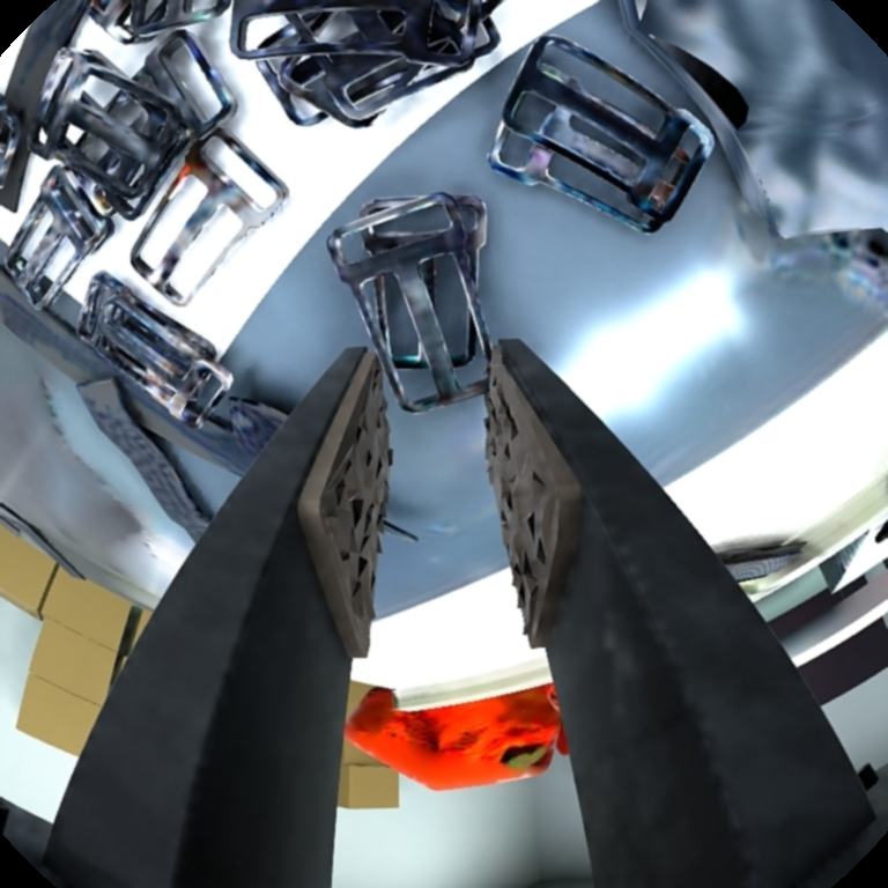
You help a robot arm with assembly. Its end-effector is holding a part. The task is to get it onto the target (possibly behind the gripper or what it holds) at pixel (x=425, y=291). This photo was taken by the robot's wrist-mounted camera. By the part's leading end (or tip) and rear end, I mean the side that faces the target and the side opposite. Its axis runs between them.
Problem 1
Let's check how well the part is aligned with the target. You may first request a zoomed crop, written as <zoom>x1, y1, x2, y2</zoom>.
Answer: <zoom>240, 130, 560, 450</zoom>
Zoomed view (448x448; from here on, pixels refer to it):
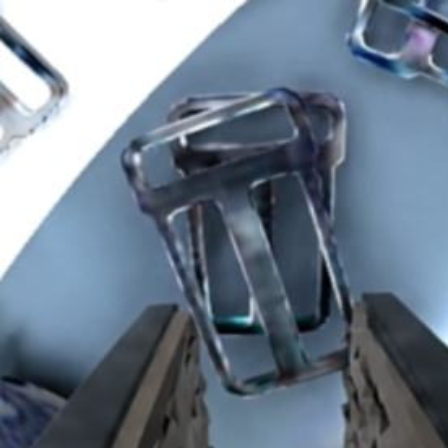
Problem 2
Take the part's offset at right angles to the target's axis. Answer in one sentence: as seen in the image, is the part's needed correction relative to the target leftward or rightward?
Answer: Its needed correction is rightward.
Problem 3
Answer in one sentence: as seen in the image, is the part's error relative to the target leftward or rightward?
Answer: Its error is leftward.
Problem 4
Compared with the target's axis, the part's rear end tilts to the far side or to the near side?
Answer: Near side
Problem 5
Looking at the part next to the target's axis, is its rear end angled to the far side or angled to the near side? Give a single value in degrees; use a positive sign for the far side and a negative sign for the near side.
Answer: -15
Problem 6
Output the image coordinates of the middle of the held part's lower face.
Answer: (254, 249)
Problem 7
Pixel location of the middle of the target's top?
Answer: (260, 226)
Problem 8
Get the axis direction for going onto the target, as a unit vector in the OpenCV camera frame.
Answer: [-0.03, -0.70, 0.71]
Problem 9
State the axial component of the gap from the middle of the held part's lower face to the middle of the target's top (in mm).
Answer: 7.2 mm
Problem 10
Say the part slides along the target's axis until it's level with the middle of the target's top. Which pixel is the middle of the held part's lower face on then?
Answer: (255, 227)
